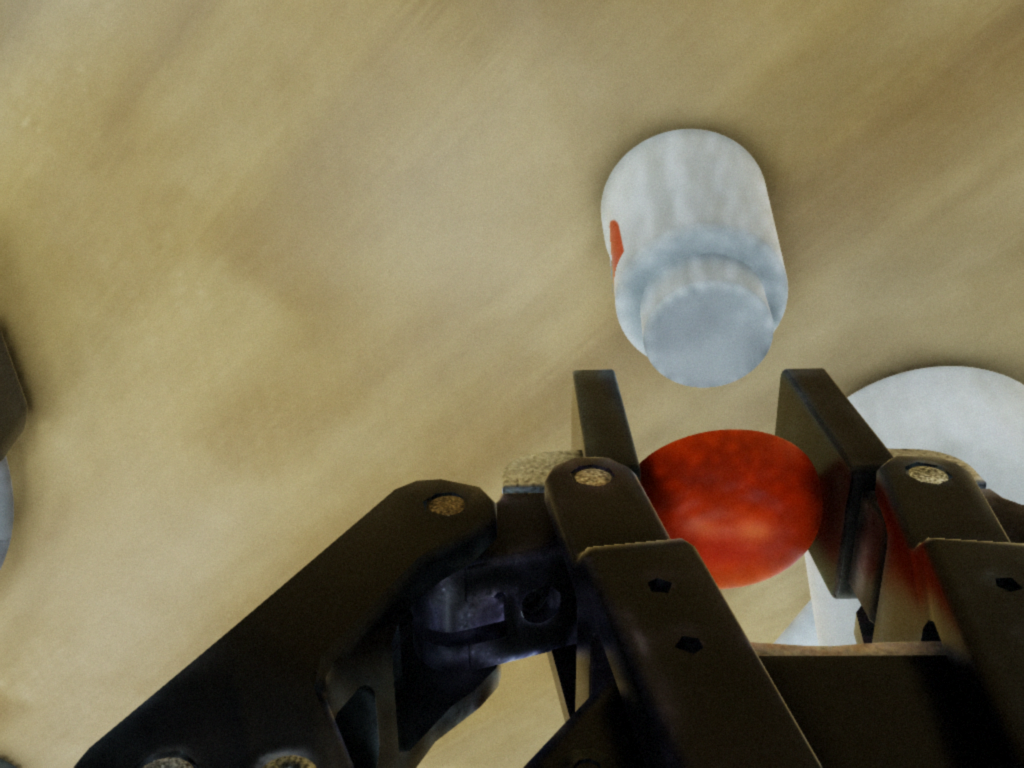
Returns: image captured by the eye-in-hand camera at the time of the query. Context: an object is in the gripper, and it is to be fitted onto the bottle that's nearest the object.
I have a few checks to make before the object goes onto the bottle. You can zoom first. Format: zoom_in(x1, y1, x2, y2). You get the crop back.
zoom_in(480, 210, 970, 700)
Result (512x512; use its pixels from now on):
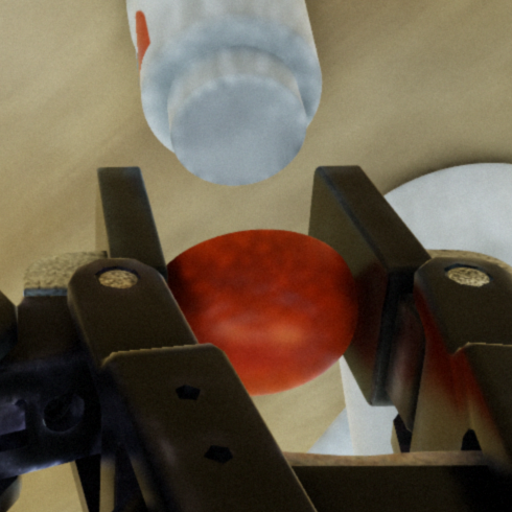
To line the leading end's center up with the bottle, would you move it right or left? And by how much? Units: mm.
3 mm right
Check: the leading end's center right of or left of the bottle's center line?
Left
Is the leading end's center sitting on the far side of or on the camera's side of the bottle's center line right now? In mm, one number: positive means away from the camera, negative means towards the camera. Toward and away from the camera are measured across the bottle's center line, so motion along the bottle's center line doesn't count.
10
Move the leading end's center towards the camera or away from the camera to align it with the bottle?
Towards
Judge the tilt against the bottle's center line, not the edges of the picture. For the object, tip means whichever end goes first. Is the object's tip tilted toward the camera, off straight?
Yes.
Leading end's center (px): (248, 294)
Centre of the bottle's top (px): (238, 134)
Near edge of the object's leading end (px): (236, 229)
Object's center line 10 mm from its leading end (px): (259, 350)
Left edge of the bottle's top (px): (170, 146)
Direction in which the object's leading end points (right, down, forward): [-0.01, -0.71, 0.71]
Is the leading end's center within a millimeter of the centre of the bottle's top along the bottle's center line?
No
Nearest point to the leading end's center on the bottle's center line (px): (259, 242)
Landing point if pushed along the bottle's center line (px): (229, 183)
